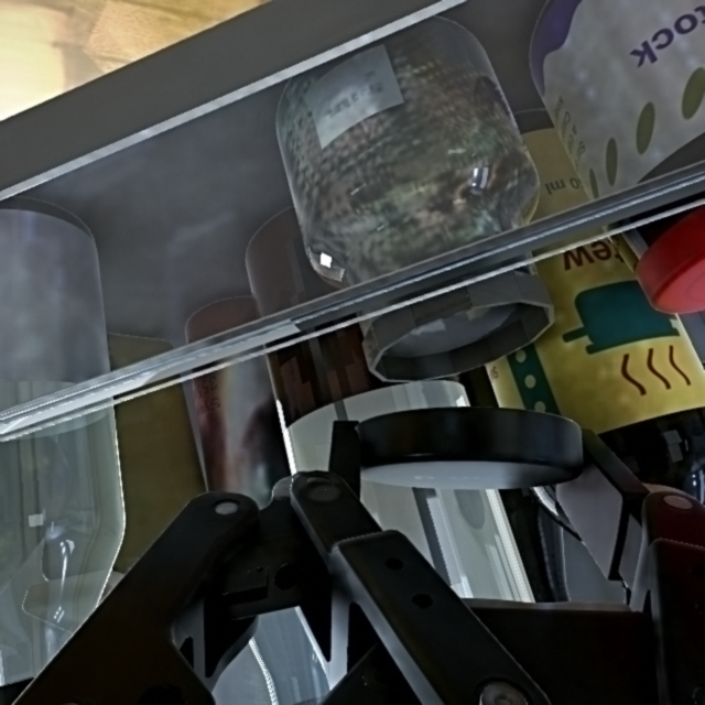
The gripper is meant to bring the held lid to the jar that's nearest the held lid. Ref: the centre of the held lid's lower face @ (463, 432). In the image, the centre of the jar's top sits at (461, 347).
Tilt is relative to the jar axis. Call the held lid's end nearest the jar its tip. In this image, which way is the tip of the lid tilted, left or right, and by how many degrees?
Right, 15.1 degrees

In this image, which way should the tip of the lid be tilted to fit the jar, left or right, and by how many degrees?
Left, 15.1 degrees

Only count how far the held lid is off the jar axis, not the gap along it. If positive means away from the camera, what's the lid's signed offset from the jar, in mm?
+2.3 mm

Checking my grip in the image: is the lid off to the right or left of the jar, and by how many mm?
Left, 6.5 mm

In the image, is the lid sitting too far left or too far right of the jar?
Left
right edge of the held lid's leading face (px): (580, 429)
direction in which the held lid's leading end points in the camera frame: [0.03, -0.95, 0.32]
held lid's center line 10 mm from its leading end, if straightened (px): (474, 468)
